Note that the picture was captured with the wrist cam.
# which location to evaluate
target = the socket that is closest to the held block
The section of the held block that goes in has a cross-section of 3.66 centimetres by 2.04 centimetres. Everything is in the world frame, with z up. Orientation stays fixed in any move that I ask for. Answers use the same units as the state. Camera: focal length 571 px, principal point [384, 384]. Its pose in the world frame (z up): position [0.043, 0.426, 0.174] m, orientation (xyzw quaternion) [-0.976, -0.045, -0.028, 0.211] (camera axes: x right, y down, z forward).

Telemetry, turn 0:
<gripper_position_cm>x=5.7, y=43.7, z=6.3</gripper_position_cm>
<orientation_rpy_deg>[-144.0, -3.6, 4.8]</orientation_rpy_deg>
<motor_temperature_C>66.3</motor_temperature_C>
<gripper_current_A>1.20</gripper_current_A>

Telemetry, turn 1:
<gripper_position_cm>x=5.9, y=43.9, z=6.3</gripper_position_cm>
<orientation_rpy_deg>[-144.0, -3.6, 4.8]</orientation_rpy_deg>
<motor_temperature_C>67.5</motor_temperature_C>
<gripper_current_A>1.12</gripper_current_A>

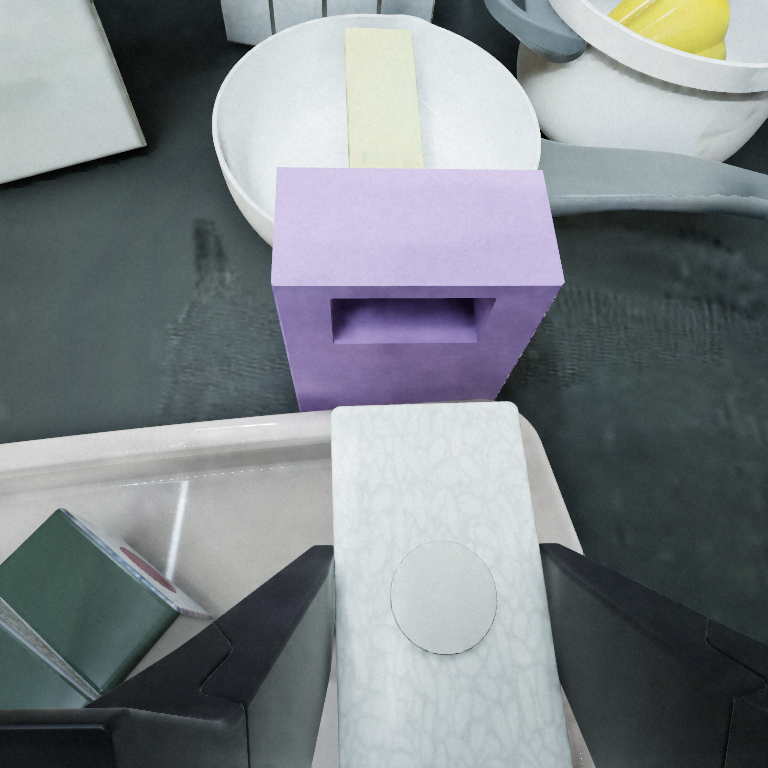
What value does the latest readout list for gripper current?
1.12 A
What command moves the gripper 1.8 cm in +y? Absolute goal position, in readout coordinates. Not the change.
x=5.9, y=45.7, z=6.3
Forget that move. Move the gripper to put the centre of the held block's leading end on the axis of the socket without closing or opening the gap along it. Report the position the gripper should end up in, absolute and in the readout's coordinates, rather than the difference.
x=5.9, y=43.9, z=5.7
